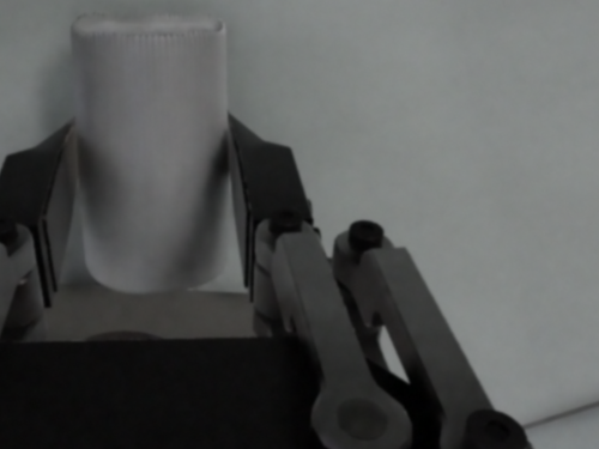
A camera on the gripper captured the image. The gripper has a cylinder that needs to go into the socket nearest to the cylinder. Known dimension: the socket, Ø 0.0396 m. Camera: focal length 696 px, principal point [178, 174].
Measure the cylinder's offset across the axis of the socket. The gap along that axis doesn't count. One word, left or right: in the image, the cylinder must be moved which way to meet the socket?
left
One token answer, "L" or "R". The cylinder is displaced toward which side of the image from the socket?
R
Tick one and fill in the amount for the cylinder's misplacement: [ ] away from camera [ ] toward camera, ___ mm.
Away from camera, 6.5 mm
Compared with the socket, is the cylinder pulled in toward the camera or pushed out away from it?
Pushed out
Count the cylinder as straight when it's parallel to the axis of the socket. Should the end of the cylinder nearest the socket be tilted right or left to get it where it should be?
left
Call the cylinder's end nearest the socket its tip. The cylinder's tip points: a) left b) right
b
